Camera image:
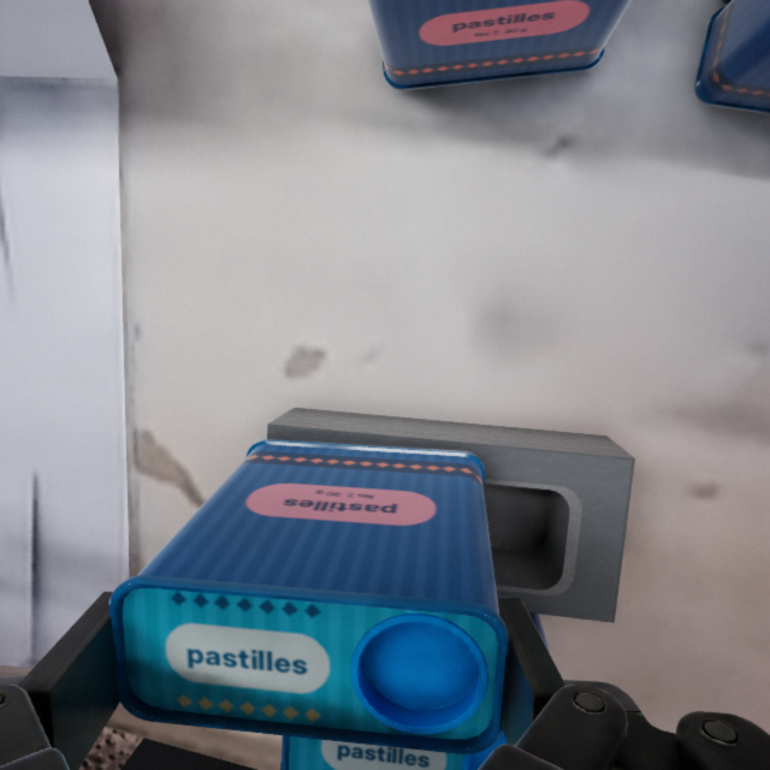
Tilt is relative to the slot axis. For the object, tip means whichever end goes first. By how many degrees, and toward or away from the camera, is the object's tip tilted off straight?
6 degrees, toward the camera.
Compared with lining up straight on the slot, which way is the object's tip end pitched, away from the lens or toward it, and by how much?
Toward the lens, 6°
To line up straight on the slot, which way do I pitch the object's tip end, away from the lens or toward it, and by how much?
Away from the lens, 6°
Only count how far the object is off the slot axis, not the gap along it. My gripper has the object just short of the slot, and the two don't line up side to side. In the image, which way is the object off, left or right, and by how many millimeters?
Left, 30.6 mm
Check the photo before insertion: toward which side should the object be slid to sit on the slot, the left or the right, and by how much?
The right, 30.6 mm
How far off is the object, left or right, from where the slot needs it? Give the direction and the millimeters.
30.6 mm left
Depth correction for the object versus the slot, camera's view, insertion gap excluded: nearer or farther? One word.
farther
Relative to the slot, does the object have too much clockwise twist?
No.
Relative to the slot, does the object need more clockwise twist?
Yes.
